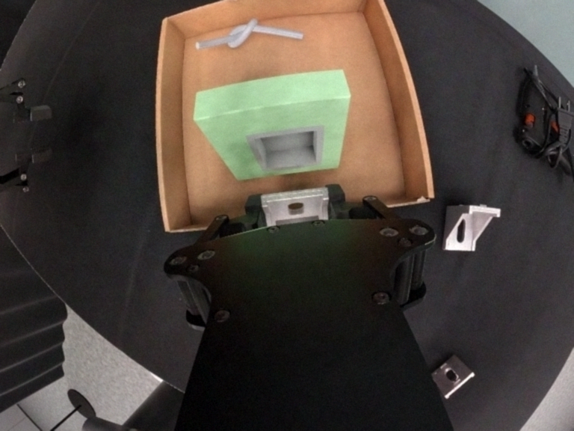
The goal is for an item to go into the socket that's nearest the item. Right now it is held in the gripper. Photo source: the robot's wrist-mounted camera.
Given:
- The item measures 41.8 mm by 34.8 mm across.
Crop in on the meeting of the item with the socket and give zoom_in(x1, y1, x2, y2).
zoom_in(220, 110, 360, 250)
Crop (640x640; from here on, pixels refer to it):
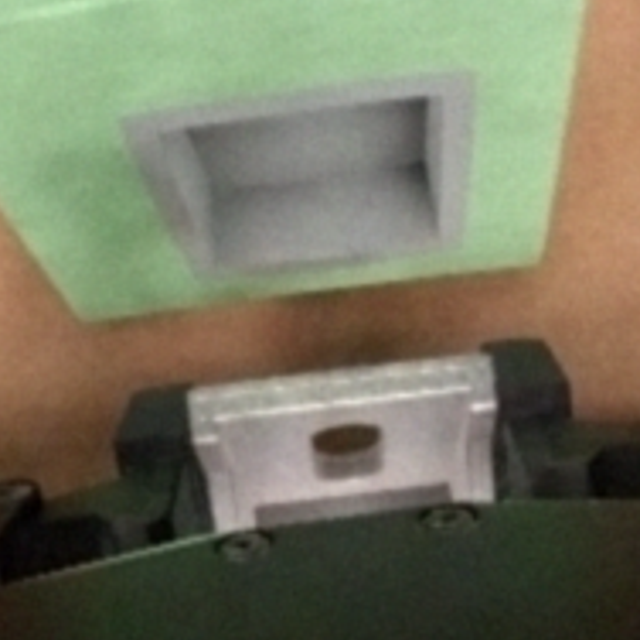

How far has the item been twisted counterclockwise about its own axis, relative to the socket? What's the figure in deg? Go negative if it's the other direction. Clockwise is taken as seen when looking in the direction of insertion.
-2

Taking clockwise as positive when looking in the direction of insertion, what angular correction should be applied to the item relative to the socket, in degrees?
-2°

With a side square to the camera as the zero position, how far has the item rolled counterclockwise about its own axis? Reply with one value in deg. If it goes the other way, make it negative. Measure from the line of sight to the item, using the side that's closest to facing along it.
0

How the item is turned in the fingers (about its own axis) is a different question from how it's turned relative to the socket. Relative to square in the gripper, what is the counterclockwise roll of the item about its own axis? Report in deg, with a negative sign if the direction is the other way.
-1

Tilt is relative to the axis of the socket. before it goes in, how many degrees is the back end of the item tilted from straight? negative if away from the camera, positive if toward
+2°
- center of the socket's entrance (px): (314,192)
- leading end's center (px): (343,416)
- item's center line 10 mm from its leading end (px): (352,490)
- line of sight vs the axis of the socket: 61 deg
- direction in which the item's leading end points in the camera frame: [-0.11, -0.95, 0.30]
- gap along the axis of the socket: 32.9 mm
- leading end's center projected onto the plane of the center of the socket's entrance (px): (318,193)
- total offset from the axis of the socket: 0.7 mm
